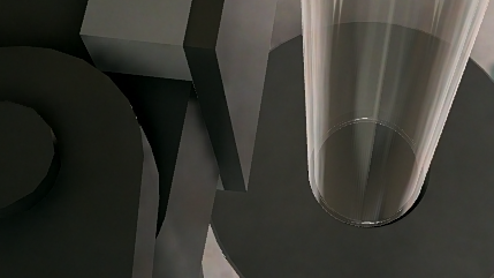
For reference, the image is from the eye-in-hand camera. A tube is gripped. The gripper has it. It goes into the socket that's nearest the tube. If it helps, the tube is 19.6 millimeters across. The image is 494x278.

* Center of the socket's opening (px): [369, 167]
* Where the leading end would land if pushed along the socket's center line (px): [365, 178]
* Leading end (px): [366, 171]
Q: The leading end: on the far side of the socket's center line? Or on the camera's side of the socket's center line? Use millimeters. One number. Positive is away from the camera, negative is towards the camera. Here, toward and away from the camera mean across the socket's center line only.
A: -2.1
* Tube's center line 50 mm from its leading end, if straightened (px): [386, 51]
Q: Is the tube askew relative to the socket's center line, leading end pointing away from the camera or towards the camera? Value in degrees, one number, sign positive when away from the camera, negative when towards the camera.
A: -1
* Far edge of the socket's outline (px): [378, 110]
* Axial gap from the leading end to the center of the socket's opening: 4.3 mm
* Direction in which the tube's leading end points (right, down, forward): [-0.09, 0.37, 0.92]
